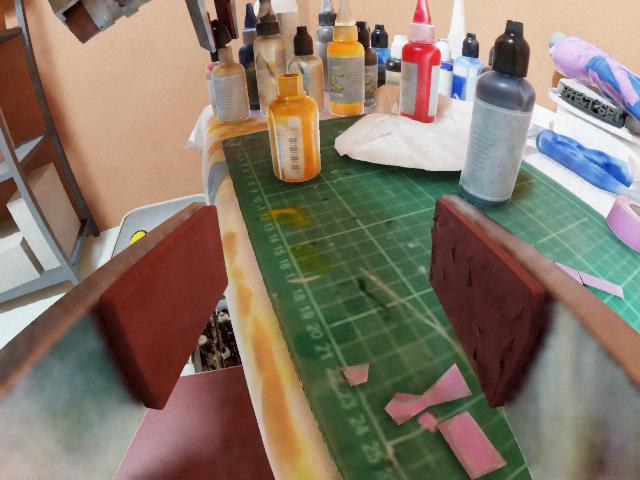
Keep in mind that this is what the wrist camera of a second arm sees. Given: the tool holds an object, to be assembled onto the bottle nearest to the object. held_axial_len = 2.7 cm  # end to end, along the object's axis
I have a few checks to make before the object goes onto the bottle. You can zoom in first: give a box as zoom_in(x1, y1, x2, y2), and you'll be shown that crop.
zoom_in(180, 0, 280, 100)
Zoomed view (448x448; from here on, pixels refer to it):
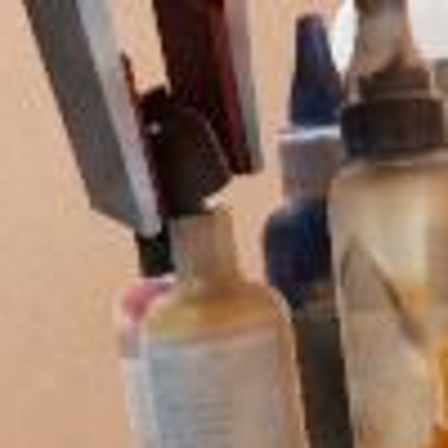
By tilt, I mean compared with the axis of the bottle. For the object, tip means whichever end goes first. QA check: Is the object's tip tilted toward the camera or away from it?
The tip is tilted 6° away from the camera.
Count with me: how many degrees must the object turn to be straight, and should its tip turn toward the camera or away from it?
6 degrees, toward the camera.
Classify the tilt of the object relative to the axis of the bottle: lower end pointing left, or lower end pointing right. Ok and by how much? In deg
17° right
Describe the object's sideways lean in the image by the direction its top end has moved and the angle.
Left, 17°
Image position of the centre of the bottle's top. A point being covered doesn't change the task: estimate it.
(199, 212)
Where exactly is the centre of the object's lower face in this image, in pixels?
(193, 197)
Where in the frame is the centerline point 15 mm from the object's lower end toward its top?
(165, 139)
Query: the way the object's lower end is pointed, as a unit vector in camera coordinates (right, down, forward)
[0.29, 0.61, 0.74]
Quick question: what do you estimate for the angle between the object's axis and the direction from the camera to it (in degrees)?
80
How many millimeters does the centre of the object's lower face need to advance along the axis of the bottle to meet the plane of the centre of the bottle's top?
4 mm
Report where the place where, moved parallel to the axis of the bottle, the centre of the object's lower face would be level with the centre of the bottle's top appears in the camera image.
(195, 213)
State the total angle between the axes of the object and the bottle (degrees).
18
